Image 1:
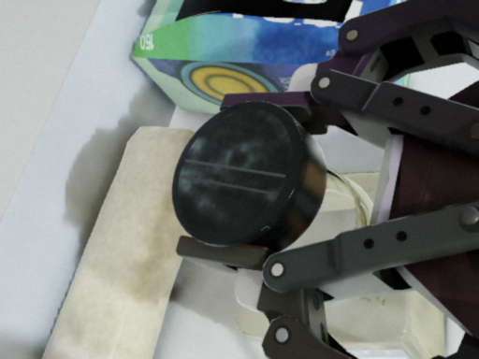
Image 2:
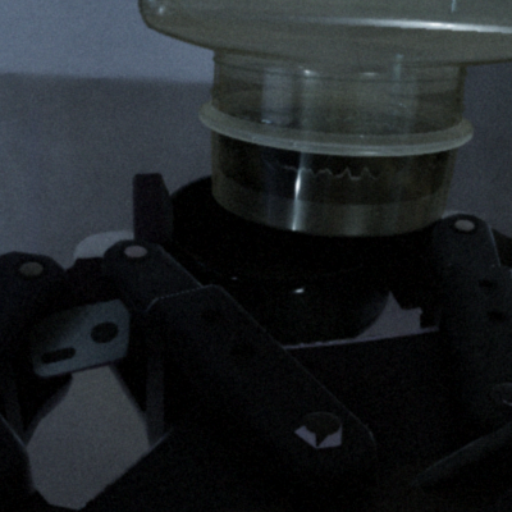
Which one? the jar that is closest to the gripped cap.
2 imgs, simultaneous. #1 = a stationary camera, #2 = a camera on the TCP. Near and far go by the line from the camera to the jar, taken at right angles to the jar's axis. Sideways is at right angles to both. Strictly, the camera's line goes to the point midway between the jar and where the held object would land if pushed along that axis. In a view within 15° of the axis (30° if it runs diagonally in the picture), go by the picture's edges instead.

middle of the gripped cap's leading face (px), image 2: [279, 215]
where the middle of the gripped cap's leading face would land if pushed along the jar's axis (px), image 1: [268, 198]
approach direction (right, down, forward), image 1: [0.40, 0.43, 0.81]
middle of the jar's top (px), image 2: [328, 195]
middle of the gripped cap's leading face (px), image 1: [260, 189]
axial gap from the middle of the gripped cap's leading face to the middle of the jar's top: 8.6 mm
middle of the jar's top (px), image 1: [294, 219]

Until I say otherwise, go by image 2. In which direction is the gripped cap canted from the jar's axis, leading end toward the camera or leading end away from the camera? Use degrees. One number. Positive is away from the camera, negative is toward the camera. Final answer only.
-8.6

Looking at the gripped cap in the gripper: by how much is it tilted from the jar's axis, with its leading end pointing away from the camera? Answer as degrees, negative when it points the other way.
-8.6

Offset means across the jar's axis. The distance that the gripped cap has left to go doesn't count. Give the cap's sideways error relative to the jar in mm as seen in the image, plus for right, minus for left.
-10.2 mm

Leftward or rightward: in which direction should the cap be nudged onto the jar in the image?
Rightward
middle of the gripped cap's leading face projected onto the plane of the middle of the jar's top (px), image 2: [282, 178]
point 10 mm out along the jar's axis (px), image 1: [285, 209]
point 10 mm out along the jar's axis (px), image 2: [323, 240]

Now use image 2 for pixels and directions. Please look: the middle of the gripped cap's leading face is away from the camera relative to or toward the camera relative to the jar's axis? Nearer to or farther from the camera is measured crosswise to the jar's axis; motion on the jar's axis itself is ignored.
away

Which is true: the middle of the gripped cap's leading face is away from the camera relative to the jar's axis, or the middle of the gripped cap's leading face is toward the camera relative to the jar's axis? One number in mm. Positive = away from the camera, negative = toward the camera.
10.3
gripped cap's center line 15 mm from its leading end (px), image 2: [274, 270]

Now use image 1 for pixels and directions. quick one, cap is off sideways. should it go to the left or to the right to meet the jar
to the right

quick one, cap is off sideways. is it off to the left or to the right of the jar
to the left
